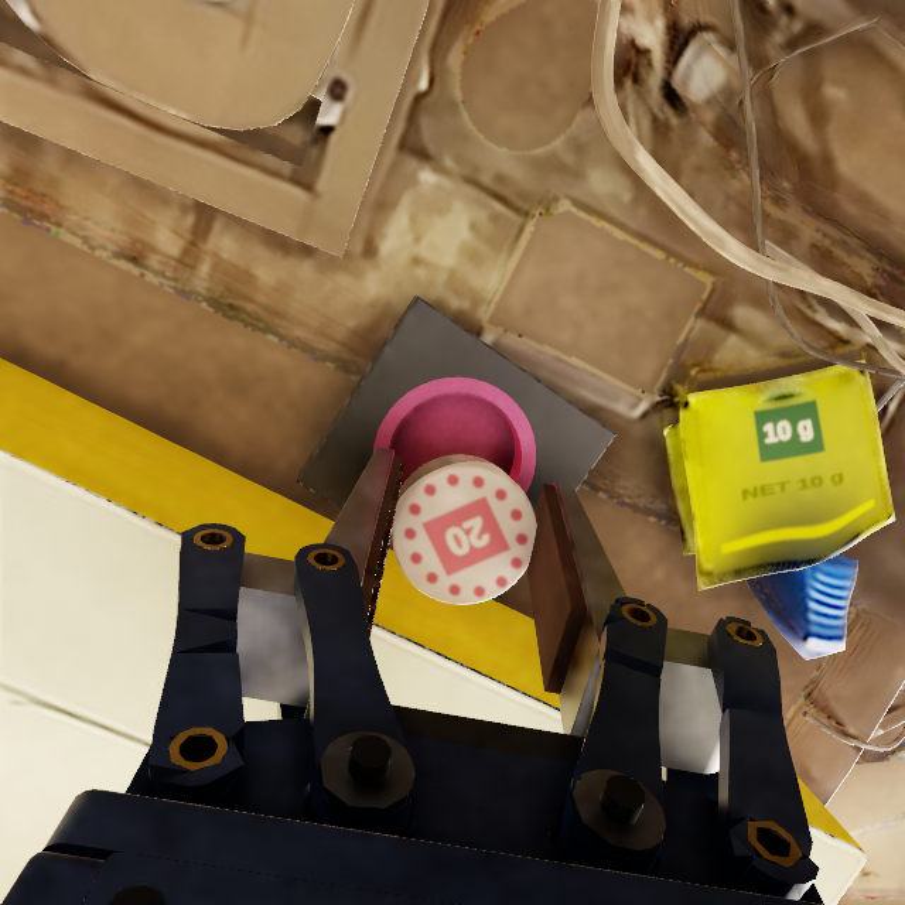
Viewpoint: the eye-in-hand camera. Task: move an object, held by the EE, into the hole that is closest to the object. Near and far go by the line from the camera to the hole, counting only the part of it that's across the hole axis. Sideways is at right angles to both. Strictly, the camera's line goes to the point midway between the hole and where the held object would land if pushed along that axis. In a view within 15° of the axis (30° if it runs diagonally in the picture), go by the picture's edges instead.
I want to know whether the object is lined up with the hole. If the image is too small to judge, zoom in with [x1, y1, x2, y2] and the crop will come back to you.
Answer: [280, 290, 690, 700]
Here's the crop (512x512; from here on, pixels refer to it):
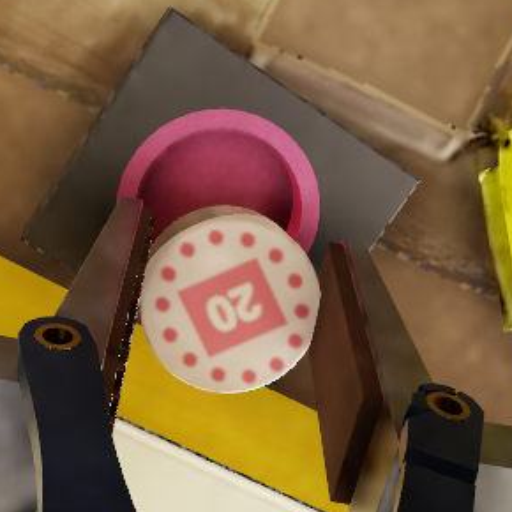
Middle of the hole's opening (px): (219, 211)
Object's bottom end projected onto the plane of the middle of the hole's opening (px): (217, 274)
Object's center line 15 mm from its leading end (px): (232, 307)
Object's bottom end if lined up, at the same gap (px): (224, 221)
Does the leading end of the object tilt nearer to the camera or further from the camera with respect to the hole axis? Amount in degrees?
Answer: Further, 3°
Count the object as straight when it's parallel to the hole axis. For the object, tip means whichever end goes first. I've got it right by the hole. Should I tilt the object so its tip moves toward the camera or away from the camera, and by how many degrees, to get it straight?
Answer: Tip toward the camera, 3°
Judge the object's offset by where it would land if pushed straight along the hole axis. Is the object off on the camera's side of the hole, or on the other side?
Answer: the other side
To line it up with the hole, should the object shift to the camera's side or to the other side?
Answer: the camera's side
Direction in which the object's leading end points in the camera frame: [-0.11, -0.16, 0.98]
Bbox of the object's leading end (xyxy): [139, 205, 304, 366]
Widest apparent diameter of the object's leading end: 166 px
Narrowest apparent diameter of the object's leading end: 159 px
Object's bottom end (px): (222, 287)
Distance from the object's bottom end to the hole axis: 14.1 mm
